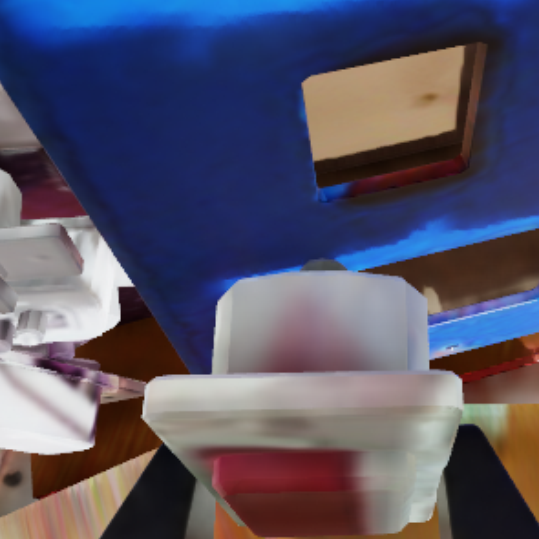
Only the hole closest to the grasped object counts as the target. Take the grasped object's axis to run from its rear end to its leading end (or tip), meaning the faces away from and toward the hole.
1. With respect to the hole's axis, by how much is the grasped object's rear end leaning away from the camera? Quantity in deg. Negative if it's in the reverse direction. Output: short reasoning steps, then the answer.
If it were straight, the grasped object would be seen about 72° from end-on
It's seen about 71° from end-on
Its rear end leans 72 - 71 = 1° toward the camera, so its leading end points away from the camera
So: -1
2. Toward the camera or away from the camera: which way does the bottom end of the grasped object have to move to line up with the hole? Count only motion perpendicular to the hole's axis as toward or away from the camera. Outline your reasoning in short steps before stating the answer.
Leading end at [327, 288], hole at [394, 130]
Gap along the axis ≈ 17.6 mm
Pushed straight in, it lands at [294, 142]
Its miss has a component of 13.1 px toward the camera
Scale that way ≈ 3.84 px/mm
Offset = 13.1 / 3.84 = 3.4 mm
So: away
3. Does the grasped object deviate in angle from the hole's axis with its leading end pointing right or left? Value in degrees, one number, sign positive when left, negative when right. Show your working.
Leading end at [327, 288]
20 mm back along its center line: [324, 495]
If it were straight, that would be at [370, 488]
The difference has a component of 46.3 px left
At about 10.7 px/mm, that's 46.3 / 10.7 = 4.3 mm
Its rear end leans asin(4.3 / 20) = 12° that way, so its leading end points right
So: -12
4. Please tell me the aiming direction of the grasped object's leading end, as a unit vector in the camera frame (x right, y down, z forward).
[-0.03, -0.84, 0.54]
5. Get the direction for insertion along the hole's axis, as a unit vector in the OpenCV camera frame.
[-0.25, -0.83, 0.50]
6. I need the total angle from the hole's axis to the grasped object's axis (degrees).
13°
